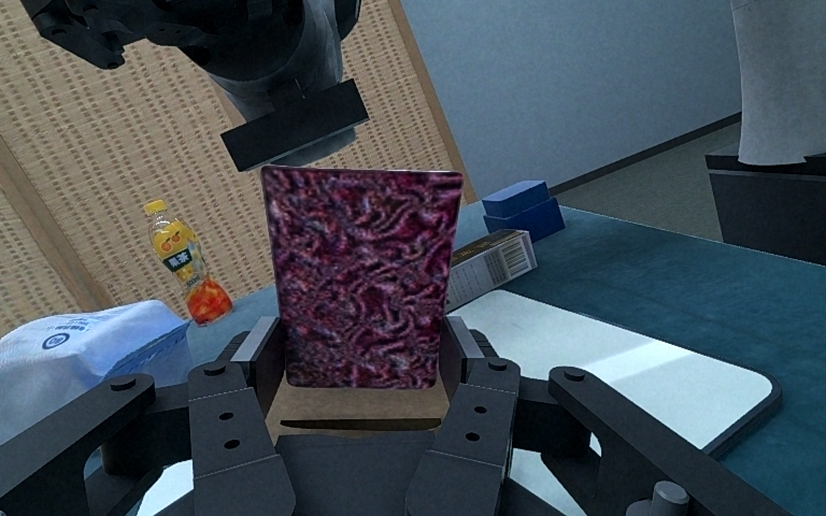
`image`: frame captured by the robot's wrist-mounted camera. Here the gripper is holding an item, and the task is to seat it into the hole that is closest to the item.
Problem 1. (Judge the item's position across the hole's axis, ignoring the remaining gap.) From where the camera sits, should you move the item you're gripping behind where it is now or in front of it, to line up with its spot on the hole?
In front
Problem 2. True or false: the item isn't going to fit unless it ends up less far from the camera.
True
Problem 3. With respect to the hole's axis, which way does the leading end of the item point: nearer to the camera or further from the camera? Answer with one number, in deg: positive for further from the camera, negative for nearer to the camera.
8.2
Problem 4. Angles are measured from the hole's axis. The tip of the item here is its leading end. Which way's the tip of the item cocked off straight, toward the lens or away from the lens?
Away
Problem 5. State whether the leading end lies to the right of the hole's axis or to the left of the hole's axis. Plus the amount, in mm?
0.3 mm right
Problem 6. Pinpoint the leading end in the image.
(362, 387)
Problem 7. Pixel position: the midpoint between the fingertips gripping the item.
(363, 345)
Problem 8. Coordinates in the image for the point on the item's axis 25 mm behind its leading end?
(362, 339)
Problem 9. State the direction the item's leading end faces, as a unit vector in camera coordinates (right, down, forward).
[-0.07, 0.85, 0.53]
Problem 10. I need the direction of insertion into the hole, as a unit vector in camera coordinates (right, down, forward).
[-0.05, 0.91, 0.40]
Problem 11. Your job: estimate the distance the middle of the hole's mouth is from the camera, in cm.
17.4 cm
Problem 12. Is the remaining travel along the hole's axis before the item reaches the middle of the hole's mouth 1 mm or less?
no
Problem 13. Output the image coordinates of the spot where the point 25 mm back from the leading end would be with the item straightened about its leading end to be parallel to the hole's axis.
(362, 332)
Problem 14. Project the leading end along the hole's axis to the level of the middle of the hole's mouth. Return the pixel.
(362, 408)
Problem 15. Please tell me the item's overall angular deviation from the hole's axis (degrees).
8.2
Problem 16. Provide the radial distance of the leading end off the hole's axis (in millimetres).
8.7
